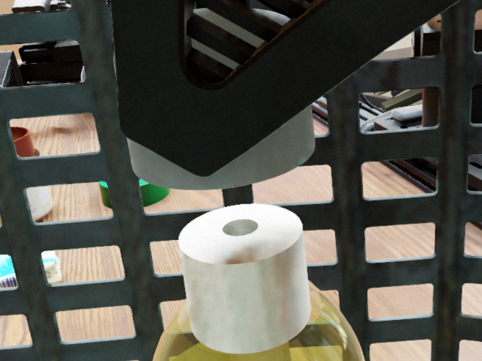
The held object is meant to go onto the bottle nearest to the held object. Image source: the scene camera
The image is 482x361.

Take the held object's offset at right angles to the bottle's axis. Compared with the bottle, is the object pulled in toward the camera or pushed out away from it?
Pulled in

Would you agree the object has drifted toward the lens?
Yes

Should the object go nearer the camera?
No

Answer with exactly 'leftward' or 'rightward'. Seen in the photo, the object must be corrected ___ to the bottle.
rightward

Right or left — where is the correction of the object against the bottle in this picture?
Right

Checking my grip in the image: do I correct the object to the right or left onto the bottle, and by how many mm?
Right, 1.1 mm
